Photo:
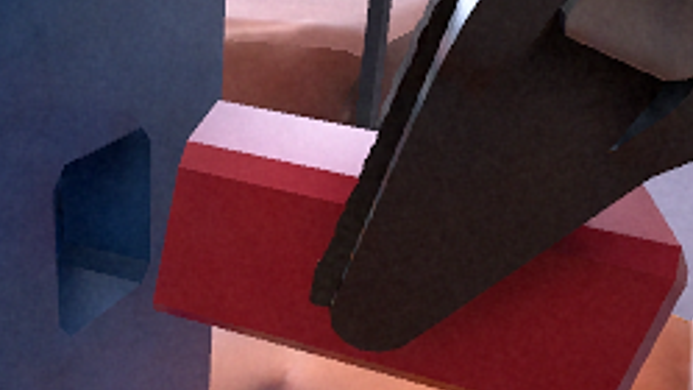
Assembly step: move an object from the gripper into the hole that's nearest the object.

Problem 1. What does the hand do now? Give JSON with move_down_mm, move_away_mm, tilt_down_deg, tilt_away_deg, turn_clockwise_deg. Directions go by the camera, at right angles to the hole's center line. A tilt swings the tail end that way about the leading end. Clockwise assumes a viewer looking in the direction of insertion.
{"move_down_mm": 4.9, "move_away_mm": -2.4, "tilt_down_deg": -3, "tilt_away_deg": -17, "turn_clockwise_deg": -1}
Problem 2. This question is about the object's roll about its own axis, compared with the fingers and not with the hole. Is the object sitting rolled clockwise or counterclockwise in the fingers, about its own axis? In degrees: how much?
2 deg clockwise
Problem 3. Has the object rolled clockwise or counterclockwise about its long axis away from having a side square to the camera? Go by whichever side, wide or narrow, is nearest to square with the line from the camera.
counterclockwise
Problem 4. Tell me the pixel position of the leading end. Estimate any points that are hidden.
(187, 203)
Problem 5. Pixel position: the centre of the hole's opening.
(106, 230)
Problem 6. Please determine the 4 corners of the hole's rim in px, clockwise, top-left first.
(52, 171), (151, 122), (150, 277), (60, 344)
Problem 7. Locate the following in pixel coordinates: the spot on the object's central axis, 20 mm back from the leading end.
(364, 246)
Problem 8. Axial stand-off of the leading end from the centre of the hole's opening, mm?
8 mm
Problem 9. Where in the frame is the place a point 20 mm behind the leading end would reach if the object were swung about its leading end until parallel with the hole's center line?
(361, 235)
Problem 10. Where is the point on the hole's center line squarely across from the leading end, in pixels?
(169, 243)
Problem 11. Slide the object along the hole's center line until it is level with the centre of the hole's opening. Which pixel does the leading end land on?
(124, 192)
